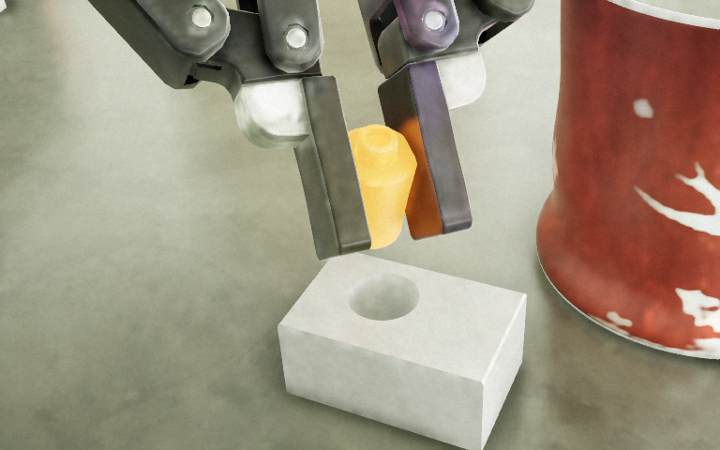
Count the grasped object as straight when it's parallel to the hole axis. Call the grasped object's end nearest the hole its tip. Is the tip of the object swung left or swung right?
It's swung left.
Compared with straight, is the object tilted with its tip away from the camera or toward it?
It's tilted with its tip away from the camera.
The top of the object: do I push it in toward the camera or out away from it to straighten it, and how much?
Out away from the camera, 14 degrees
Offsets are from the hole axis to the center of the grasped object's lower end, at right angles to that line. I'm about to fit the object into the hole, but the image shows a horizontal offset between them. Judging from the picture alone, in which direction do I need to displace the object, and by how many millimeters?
Right, 3 mm.
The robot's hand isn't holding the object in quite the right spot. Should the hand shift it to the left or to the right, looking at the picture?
It should shift it to the right.
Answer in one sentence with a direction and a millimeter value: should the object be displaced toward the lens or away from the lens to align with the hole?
It should be displaced 2 mm away from the lens.
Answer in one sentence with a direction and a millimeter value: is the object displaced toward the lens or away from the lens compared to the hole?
It is displaced 2 mm toward the lens.
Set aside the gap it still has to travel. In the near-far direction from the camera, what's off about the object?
It's too near the camera.
